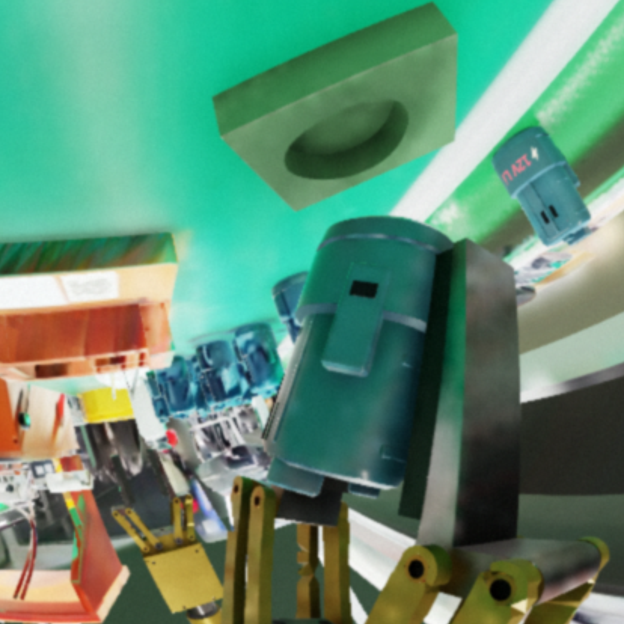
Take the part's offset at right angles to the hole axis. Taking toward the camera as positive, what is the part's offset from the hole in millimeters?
-2.7 mm
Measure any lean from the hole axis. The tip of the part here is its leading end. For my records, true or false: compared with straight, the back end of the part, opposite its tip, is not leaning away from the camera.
True
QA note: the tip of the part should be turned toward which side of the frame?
Left
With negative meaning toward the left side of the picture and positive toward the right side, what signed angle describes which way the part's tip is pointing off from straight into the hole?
+31°
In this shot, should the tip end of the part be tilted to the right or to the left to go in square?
It should be tilted to the left.
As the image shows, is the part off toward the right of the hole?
No
